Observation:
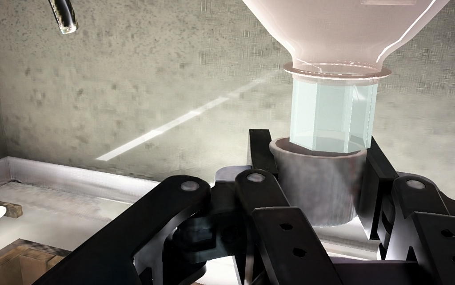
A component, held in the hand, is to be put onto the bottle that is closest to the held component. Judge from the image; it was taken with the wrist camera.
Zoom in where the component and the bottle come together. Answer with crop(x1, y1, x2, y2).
crop(250, 90, 410, 250)
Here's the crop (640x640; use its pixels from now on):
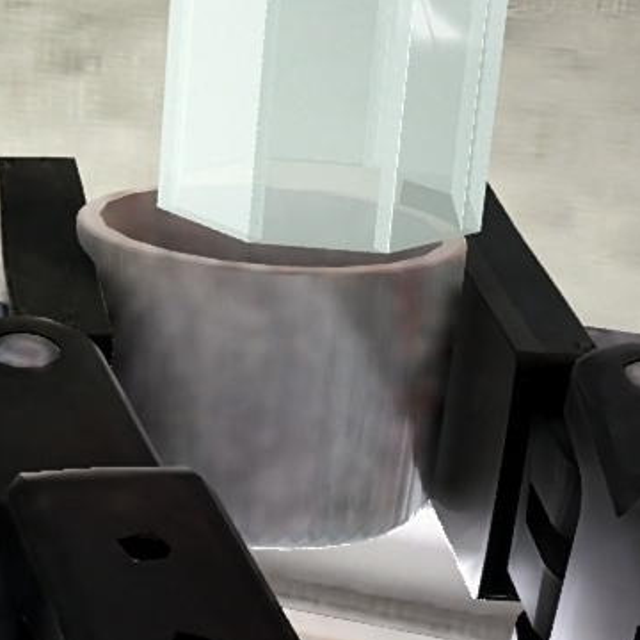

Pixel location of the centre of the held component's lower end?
[269, 220]

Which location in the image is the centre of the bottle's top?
[314, 199]

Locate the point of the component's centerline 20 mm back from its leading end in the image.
[249, 445]

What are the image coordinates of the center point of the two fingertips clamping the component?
[223, 264]

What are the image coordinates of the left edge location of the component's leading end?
[78, 203]

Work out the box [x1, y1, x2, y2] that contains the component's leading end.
[77, 177, 467, 272]

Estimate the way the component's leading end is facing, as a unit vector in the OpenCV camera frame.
[0.04, -0.97, -0.24]

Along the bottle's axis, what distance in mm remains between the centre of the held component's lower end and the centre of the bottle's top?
2.8 mm

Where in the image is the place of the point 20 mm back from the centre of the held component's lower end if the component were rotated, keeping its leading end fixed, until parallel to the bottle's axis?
[251, 439]

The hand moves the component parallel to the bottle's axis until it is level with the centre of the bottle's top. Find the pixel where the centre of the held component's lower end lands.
[272, 188]

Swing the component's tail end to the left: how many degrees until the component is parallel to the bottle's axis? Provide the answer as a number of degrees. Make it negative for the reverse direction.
0

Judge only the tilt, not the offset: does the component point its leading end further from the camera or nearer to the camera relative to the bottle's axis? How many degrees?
further, 4 degrees

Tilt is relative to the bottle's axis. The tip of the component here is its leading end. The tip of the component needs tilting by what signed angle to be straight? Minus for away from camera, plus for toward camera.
+4°

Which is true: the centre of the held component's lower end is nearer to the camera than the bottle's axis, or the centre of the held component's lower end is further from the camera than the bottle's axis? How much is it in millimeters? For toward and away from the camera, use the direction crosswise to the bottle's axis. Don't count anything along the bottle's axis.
further, 2.3 mm

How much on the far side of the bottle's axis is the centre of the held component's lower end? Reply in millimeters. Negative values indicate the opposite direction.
2.3
